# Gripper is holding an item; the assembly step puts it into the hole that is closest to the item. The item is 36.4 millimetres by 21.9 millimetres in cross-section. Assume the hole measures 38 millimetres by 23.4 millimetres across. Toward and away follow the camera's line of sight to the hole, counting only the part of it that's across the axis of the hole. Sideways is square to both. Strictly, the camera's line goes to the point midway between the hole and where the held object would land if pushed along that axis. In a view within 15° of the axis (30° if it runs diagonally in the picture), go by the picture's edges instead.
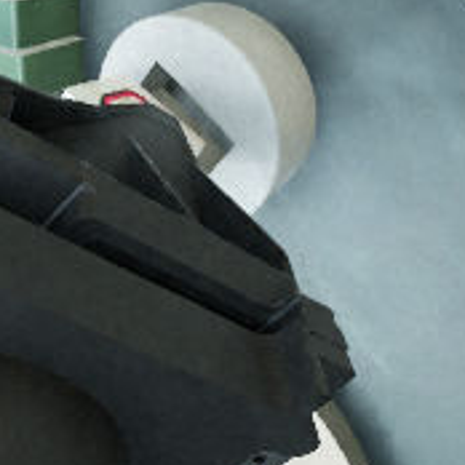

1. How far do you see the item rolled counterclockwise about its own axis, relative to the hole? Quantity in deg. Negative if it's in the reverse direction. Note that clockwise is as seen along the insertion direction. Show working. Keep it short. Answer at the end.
Across its leading end, its midline runs from (108, 96) to (189, 167)
Matched to the hole, that would run from (111, 92) to (186, 170)
So it's rolled about 5° counterclockwise
So: 5
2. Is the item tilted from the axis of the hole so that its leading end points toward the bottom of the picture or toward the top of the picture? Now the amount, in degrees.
0 degrees
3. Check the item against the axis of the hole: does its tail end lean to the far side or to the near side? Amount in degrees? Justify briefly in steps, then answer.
Leading end at (147, 130)
10 mm back along its center line: (134, 137)
If it were straight, that would be at (128, 140)
The difference has a component of 6.0 px to the near side
At about 2.19 px/mm, that's 6.0 / 2.19 = 2.7 mm
Its tail end leans asin(2.7 / 10) = 16° that way, so its leading end points to the far side
So: 16 degrees to the near side
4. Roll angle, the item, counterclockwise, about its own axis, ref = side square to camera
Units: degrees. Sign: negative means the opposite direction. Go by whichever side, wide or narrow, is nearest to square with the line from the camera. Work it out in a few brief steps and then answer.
Across its leading end, its midline runs from (108, 96) to (189, 167)
Square to the camera, that would run from (123, 82) to (172, 181)
So it's rolled about 25° counterclockwise
So: 25
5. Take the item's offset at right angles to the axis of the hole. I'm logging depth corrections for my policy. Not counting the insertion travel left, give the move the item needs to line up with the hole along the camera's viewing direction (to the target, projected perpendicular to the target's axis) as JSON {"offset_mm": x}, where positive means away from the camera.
{"offset_mm": -7.7}
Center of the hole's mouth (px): (177, 122)
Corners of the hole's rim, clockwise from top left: (156, 59), (236, 143), (199, 186), (126, 104)
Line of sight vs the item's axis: 28 degrees
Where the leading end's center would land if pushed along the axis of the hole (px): (159, 124)
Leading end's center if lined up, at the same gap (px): (166, 129)
